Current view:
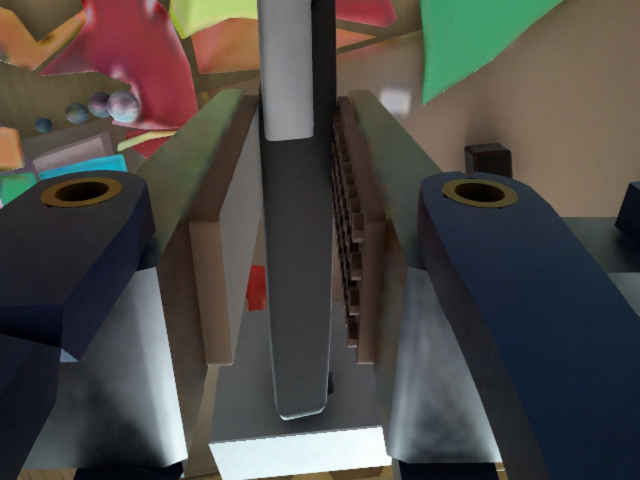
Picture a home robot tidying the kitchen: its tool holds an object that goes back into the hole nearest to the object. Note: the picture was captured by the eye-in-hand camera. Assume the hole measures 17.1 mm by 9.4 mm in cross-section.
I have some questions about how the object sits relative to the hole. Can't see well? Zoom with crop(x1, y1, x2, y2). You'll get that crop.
crop(170, 250, 400, 480)
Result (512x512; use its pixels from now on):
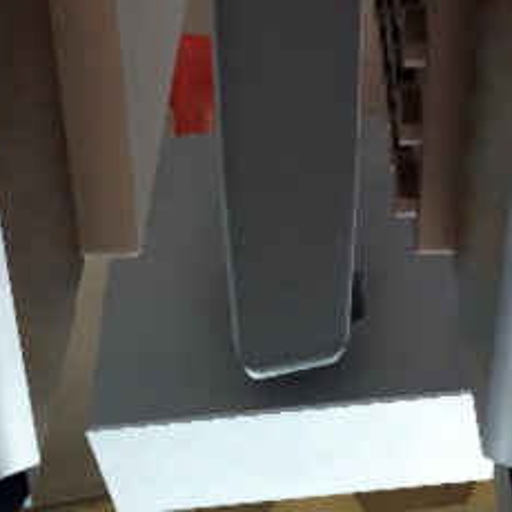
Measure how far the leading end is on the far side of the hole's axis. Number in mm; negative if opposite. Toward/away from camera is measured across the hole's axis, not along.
-9.9
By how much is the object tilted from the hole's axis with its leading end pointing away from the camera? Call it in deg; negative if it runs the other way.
2
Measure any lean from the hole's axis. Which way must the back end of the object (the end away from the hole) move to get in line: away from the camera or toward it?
Away from the camera
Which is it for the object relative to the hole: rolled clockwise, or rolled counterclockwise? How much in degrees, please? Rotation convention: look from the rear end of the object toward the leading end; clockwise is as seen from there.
10° counterclockwise
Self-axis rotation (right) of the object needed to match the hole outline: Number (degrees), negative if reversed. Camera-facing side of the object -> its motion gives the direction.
-10
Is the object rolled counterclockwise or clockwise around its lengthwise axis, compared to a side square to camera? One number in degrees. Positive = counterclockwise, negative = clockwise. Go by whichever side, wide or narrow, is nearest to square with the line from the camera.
11
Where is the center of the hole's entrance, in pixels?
(306, 299)
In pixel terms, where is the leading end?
(291, 351)
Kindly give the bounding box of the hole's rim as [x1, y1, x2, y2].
[247, 267, 367, 333]
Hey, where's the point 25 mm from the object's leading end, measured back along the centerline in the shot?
(289, 232)
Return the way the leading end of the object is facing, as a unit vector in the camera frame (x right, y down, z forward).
[-0.02, 0.79, 0.62]
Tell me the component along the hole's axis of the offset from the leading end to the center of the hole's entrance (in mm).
2.7
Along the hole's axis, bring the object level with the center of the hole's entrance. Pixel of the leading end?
(293, 363)
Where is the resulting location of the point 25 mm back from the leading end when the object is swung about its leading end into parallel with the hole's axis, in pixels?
(269, 231)
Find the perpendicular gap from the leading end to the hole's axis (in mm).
10.5
